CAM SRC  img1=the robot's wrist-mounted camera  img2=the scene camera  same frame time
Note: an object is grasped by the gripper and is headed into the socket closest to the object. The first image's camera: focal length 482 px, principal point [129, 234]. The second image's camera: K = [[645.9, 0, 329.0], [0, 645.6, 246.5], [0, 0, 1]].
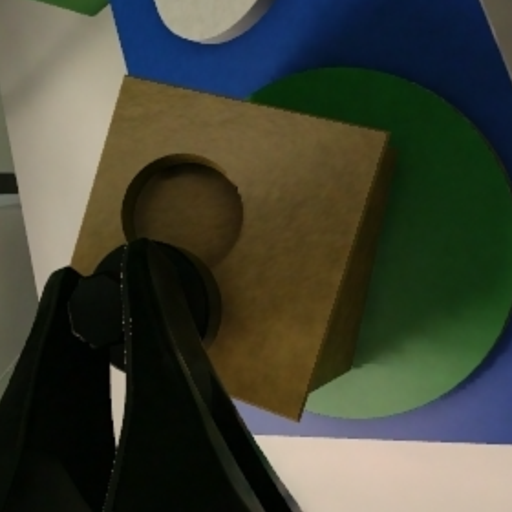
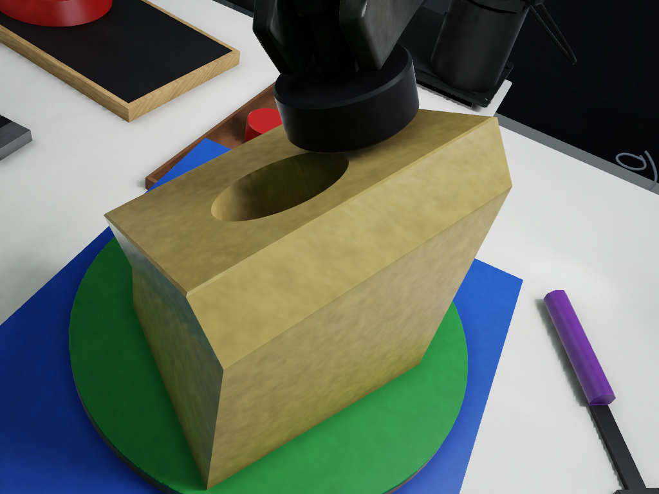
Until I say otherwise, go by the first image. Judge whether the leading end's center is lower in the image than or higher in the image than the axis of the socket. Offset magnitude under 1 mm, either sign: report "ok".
lower
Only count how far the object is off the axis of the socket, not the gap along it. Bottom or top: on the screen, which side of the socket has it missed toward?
bottom
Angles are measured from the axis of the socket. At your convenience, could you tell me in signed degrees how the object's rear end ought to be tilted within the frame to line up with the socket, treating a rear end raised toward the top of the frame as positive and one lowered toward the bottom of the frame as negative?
-5°
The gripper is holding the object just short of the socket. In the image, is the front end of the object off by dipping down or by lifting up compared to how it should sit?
down
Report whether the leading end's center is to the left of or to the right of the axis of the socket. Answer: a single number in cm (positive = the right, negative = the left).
-0.56
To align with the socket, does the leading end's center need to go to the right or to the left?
right
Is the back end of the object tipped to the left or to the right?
left
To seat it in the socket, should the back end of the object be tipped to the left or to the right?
right
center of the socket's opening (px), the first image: [180, 214]
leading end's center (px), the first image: [161, 306]
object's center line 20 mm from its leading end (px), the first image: [136, 308]
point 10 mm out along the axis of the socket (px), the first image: [175, 212]
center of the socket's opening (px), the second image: [279, 183]
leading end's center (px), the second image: [351, 117]
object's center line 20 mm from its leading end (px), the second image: [337, 57]
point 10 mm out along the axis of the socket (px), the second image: [266, 152]
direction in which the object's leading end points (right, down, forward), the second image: [0.23, 0.75, 0.62]
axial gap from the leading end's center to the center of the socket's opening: 0.64 cm
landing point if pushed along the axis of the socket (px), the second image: [358, 136]
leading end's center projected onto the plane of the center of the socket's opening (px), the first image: [164, 304]
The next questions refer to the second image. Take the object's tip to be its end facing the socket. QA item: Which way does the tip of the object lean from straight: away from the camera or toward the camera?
The tip leans 12° away from the camera.
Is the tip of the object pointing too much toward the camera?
No
